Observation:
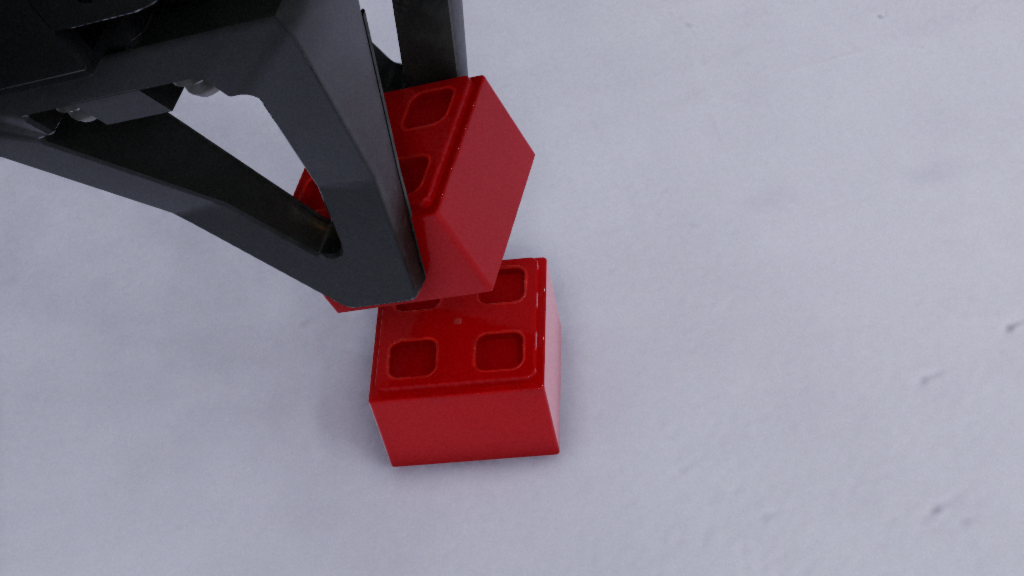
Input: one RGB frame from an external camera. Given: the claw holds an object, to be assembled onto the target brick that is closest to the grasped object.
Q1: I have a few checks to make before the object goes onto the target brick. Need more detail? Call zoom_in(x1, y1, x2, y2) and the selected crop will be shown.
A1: zoom_in(270, 150, 660, 540)
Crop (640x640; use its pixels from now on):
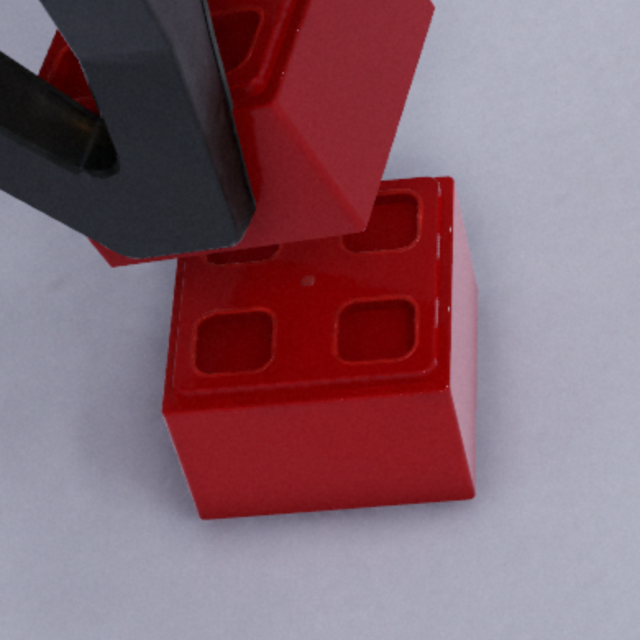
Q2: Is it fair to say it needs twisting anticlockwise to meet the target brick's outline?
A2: Yes
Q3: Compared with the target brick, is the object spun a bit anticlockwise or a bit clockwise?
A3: clockwise
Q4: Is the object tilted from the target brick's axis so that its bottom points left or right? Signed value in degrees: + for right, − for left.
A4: 16
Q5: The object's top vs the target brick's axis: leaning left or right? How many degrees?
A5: Left, 16°
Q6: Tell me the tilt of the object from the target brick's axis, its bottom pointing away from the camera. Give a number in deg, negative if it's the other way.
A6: -6
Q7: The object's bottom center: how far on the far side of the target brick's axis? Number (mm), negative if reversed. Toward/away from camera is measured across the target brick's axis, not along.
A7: 1.7
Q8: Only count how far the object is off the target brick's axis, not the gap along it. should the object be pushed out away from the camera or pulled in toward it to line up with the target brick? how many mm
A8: pulled in toward the camera, 1.7 mm
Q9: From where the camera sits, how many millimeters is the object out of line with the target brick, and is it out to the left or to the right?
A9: 0.7 mm, to the right
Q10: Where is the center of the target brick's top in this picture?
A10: (307, 280)
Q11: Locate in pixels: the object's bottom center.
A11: (273, 136)
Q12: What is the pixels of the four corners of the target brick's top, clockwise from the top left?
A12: (188, 195), (440, 172), (435, 371), (168, 393)
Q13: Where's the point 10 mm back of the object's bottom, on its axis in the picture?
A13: (226, 72)
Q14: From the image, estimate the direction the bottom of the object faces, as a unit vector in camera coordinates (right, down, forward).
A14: [0.45, 0.63, 0.63]
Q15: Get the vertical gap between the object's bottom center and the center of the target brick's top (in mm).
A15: 20.7 mm
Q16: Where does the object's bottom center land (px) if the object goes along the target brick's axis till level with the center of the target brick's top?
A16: (310, 267)
